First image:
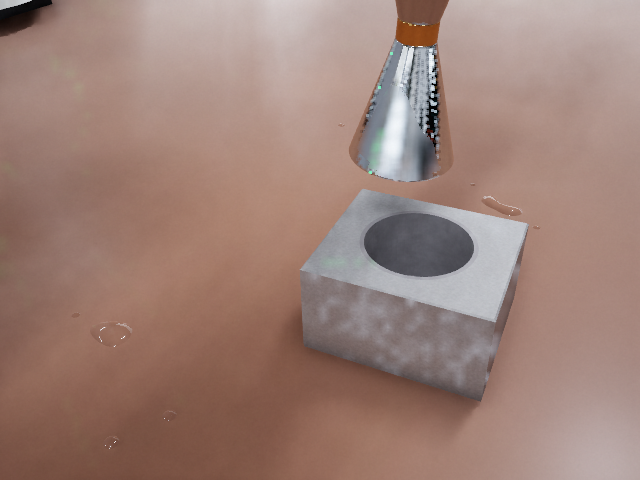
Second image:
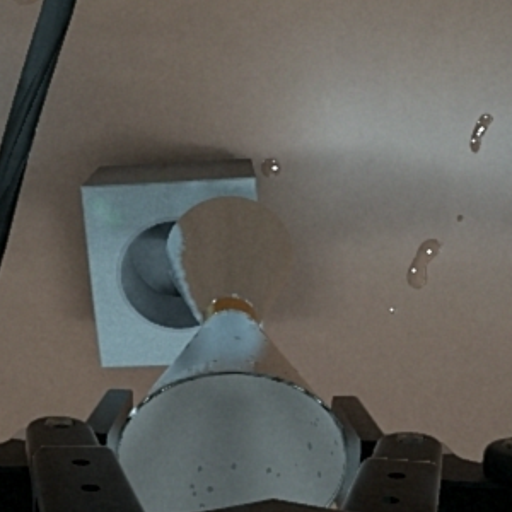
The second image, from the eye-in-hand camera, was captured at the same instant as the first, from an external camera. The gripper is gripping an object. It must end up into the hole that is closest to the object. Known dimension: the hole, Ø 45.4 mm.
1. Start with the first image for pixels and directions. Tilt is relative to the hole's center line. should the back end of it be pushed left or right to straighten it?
left
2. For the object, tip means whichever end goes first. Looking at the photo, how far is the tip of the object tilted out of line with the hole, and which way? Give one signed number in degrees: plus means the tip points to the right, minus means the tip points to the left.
-4°
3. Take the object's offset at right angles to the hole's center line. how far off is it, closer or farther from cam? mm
farther, 24.5 mm
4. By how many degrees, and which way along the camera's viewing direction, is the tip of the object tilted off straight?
2° away from the camera
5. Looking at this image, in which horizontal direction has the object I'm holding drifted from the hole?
To the left.
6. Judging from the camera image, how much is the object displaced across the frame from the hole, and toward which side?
9.9 mm toward the left
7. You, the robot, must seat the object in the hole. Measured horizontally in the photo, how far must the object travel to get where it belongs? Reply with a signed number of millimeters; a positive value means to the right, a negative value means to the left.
+9.9 mm
